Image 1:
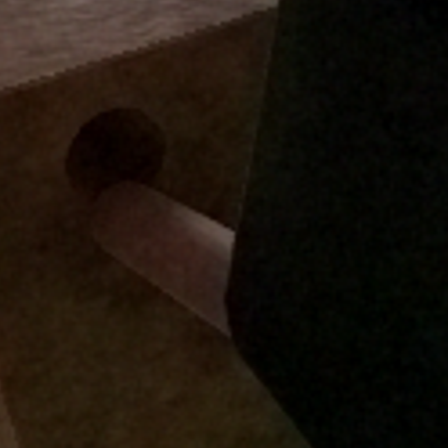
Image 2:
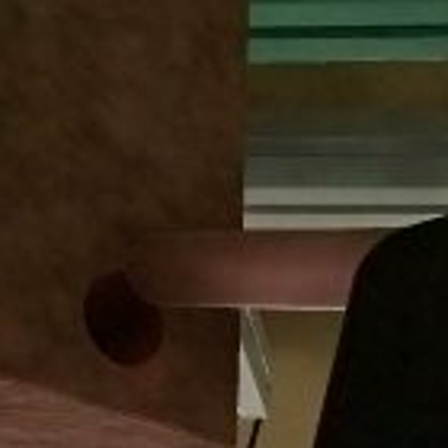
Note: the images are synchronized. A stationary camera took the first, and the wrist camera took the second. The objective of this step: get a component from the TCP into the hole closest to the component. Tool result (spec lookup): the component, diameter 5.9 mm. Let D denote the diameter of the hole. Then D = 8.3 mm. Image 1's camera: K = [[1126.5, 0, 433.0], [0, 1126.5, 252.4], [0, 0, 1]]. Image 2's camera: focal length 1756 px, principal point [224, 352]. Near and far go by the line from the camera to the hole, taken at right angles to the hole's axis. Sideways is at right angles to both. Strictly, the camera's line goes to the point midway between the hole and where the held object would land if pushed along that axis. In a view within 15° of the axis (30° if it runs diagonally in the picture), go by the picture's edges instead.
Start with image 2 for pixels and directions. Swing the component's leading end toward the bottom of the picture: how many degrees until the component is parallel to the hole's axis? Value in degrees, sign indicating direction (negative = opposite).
14.2
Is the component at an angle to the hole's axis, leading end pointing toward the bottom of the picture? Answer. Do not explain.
No
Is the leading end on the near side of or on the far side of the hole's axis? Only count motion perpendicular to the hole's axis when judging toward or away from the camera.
Far side
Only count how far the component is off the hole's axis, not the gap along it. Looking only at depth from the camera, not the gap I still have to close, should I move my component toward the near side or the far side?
Toward the near side.
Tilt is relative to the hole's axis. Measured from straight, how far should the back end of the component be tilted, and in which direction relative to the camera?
8.4°, away from the camera
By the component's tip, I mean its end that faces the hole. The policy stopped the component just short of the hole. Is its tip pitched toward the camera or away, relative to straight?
Its tip is pitched away from the camera.
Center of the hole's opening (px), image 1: [117, 156]
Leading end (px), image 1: [120, 214]
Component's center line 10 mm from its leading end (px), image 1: [171, 245]
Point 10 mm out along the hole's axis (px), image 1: [179, 215]
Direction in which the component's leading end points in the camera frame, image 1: [-0.58, -0.25, 0.77]
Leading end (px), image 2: [147, 269]
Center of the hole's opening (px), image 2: [124, 318]
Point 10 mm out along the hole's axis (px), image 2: [203, 285]
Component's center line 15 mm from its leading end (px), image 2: [266, 269]
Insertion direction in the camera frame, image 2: [-0.66, 0.25, 0.71]
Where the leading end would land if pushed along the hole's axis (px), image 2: [136, 274]
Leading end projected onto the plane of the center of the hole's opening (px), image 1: [112, 206]
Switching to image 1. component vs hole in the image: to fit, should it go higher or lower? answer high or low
high
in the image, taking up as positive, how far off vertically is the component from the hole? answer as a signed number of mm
-3.0 mm
